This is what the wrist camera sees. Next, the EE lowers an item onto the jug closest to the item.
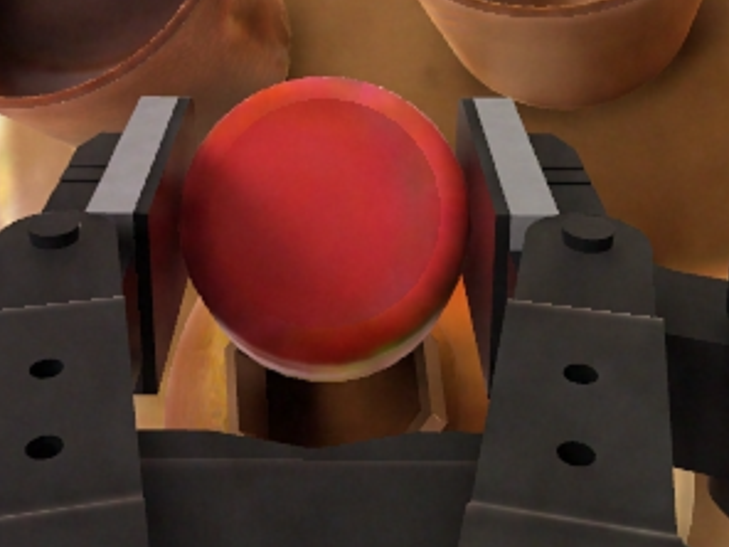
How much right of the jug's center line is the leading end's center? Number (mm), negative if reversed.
1.9

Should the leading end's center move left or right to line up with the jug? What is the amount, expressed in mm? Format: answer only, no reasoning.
left, 1.9 mm

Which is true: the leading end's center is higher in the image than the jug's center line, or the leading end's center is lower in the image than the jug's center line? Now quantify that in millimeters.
higher, 16.8 mm

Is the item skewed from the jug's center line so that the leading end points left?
yes

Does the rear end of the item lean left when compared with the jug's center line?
no

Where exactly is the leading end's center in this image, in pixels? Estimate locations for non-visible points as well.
(326, 246)

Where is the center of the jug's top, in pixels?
(325, 380)

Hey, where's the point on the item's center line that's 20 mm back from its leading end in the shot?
(324, 212)

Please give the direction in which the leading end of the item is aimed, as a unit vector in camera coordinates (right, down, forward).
[0.02, 0.39, 0.92]

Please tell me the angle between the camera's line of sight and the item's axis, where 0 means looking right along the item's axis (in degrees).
12 deg

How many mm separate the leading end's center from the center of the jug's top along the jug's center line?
Unclear when looking along the axis: about 0 to 12 mm. A side view would settle it.

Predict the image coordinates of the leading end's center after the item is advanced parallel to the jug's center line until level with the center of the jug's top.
(337, 256)

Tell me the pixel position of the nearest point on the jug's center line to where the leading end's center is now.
(313, 374)
